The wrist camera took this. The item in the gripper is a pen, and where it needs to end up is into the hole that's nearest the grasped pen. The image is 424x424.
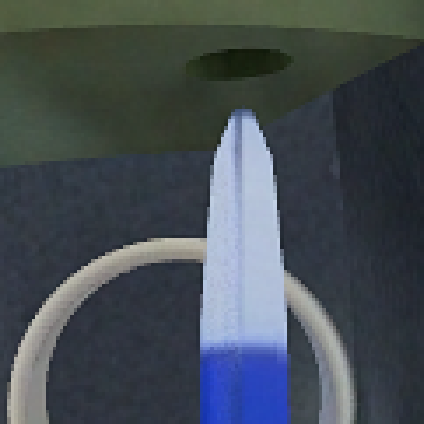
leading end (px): x=242, y=112
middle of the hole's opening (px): x=237, y=65
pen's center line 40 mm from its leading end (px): x=244, y=387
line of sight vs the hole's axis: 74°
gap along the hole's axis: 0.0067 m
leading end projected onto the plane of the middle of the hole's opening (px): x=238, y=69
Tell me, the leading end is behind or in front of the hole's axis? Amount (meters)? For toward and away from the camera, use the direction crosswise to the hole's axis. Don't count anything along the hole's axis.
behind, 0.0026 m
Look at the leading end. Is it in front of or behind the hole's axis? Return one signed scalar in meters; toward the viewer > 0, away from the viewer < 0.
-0.0026
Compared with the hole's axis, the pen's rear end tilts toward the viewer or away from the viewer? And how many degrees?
toward, 17°
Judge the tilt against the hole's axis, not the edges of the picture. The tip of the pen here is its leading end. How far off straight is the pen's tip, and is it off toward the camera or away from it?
17°, away from the camera
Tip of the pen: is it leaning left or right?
Right.
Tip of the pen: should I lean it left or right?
Left.
